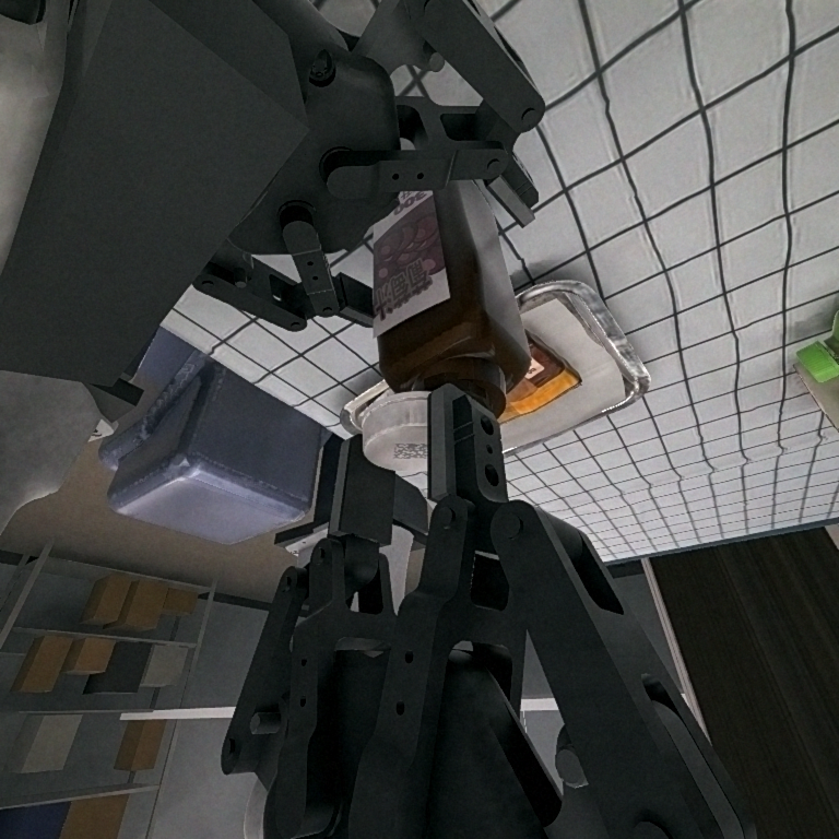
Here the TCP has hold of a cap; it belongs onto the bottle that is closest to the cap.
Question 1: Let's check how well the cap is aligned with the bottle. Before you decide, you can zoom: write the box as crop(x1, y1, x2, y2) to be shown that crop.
crop(280, 260, 550, 530)
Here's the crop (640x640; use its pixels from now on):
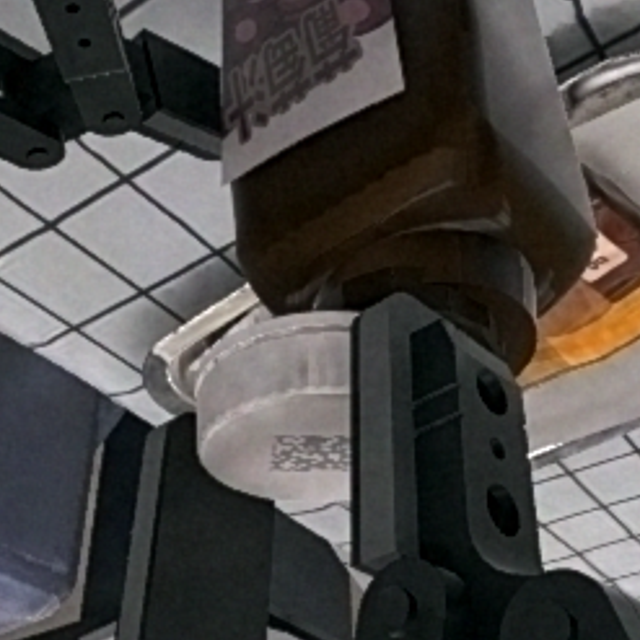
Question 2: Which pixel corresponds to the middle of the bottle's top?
(406, 369)
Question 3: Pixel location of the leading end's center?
(322, 379)
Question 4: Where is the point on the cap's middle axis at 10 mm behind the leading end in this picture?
(325, 438)
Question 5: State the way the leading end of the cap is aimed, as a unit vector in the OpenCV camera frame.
[-0.05, -0.87, 0.49]
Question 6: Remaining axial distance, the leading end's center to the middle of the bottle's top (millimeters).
10.1 mm
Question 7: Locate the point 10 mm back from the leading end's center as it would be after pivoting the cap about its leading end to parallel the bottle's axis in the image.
(323, 434)
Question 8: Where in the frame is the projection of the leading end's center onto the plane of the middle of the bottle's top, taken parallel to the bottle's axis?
(321, 328)
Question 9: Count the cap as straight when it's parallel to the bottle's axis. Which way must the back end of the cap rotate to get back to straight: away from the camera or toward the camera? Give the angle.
Toward the camera, 6°
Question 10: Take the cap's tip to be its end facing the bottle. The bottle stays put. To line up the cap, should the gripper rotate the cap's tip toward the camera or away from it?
Rotate the tip 6° away from the camera.
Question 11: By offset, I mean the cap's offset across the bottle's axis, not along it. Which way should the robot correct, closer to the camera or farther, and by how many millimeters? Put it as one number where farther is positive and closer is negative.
+12.4 mm
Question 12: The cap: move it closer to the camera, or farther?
Farther
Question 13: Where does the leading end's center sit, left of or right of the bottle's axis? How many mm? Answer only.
13.6 mm left
